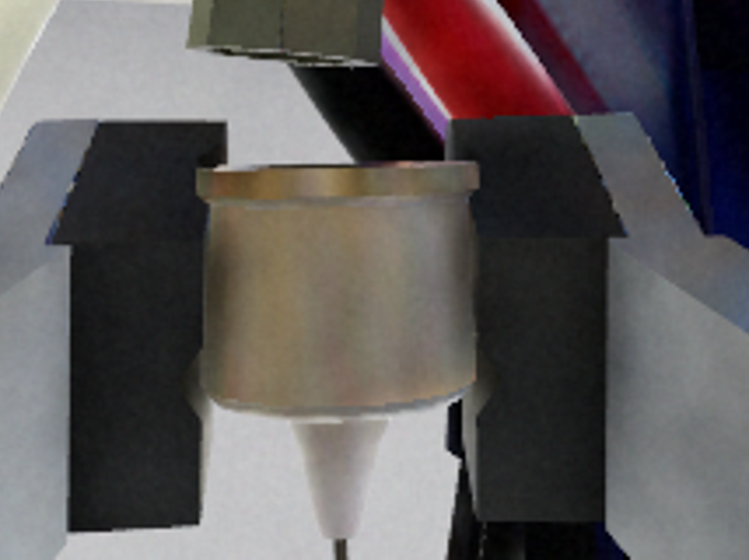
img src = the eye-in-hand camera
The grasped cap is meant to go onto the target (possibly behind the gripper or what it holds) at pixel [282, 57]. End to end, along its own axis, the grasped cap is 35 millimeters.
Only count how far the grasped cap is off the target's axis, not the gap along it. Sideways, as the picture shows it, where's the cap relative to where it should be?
Too far right
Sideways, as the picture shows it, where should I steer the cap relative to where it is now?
Further left
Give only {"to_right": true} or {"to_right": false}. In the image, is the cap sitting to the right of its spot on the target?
{"to_right": true}
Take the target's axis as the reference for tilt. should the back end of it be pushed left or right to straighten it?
left
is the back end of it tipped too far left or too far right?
right
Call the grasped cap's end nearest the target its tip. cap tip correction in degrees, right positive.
5
